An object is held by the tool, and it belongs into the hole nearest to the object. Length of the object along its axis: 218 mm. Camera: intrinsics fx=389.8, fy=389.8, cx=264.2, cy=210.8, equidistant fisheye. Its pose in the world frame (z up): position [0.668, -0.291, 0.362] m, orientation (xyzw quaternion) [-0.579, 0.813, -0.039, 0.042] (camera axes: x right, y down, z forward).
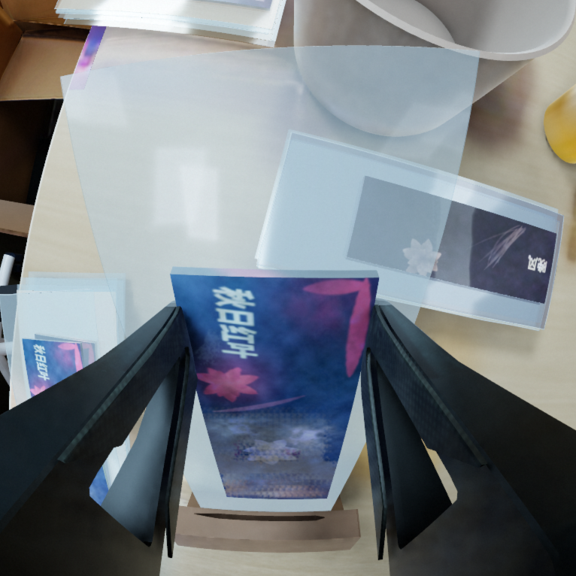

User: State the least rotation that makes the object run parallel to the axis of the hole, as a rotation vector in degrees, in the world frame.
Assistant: [0, 0, 0]
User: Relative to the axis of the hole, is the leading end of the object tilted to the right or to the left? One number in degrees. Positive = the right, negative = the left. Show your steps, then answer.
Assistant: Leading end at (265, 511)
50 mm back along its center line: (265, 479)
If it were straight, that would be at (265, 478)
The difference has a component of 0.3 px to the right
At about 2.29 px/mm, that's 0.3 / 2.29 = 0.1 mm
Its tail end leans asin(0.1 / 50) = 0° that way
Answer: 0
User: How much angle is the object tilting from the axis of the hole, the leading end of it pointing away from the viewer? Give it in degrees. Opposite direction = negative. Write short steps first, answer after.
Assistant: Leading end at (265, 511)
50 mm back along its center line: (265, 479)
If it were straight, that would be at (265, 478)
The difference has a component of 0.8 px toward the viewer
At about 1.95 px/mm, that's 0.8 / 1.95 = 0.4 mm
Its tail end leans asin(0.4 / 50) = 0° that way
Answer: 0
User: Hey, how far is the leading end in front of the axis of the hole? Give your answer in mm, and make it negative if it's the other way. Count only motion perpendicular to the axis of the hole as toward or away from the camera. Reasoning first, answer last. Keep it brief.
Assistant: Leading end at (265, 511), hole at (259, 518)
Gap along the axis ≈ 8.2 mm
Pushed straight in, it lands at (265, 515)
Its miss has a component of 2.6 px away from the viewer
Scale that way ≈ 1.56 px/mm
Offset = 2.6 / 1.56 = 1.7 mm
Answer: -1.7
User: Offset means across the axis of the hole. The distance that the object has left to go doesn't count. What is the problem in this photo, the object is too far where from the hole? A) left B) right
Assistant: B
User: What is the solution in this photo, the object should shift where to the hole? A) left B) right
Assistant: A
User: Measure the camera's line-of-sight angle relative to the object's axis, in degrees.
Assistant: 18
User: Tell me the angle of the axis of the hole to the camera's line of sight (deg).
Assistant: 17
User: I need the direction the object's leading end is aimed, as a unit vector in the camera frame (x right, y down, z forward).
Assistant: [0.00, 0.88, 0.48]
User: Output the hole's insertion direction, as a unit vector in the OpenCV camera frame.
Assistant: [0.00, 0.88, 0.47]
